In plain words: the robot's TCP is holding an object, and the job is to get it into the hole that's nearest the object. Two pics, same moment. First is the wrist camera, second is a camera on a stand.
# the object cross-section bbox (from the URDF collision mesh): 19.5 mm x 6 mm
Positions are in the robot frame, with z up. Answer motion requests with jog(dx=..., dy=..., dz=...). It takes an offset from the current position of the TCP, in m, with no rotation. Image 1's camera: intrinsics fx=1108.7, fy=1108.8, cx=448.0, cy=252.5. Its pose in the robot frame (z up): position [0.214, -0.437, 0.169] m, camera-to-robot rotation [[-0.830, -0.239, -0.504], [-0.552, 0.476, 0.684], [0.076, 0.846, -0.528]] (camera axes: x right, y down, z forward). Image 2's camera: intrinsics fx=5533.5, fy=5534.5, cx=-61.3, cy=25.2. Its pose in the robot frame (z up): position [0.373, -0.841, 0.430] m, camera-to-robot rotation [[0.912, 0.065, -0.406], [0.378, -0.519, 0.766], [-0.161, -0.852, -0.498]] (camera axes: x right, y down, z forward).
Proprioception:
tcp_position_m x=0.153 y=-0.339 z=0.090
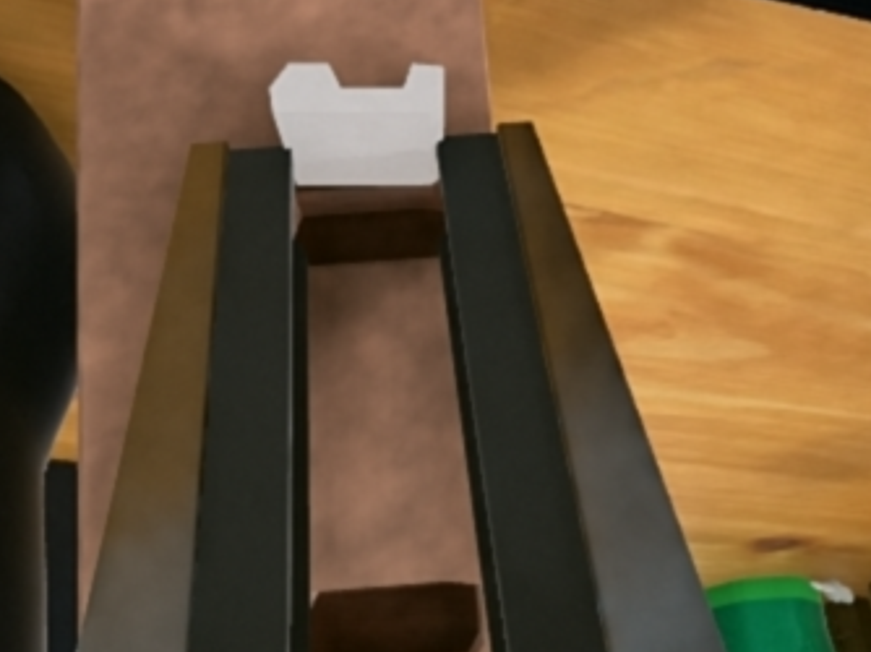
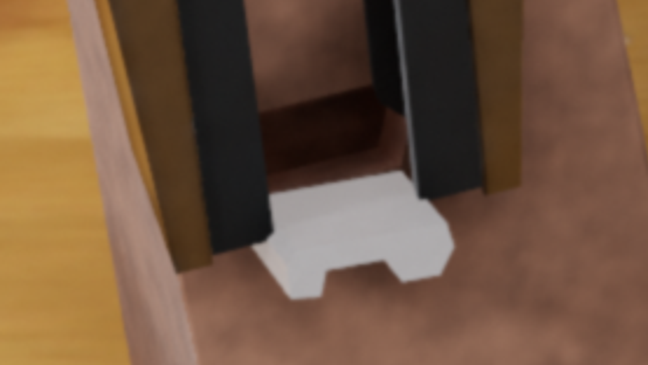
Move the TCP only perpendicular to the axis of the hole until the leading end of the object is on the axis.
jog(dx=0.000, dy=0.002, dz=0.005)
